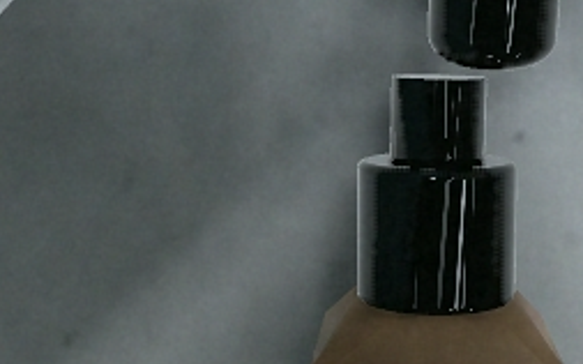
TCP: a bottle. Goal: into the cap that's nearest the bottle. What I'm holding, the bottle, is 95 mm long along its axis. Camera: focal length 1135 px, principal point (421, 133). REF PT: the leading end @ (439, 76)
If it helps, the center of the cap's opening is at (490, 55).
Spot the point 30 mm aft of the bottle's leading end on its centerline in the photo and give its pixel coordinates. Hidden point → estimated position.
(436, 322)

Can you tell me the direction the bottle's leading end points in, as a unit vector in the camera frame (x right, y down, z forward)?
[0.01, -1.00, -0.10]

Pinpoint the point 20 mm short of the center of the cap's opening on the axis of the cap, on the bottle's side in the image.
(483, 211)

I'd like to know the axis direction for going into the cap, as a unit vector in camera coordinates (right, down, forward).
[0.02, -0.94, -0.35]

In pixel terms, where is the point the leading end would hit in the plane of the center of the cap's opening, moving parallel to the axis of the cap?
(439, 50)

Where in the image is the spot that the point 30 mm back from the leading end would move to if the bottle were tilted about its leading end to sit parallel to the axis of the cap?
(432, 299)

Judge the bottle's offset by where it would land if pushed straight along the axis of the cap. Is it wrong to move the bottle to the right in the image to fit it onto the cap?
No

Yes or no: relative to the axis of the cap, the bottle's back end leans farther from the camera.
no

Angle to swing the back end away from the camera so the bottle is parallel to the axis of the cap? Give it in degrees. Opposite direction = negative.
15

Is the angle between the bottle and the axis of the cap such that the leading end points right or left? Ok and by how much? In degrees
left, 1°
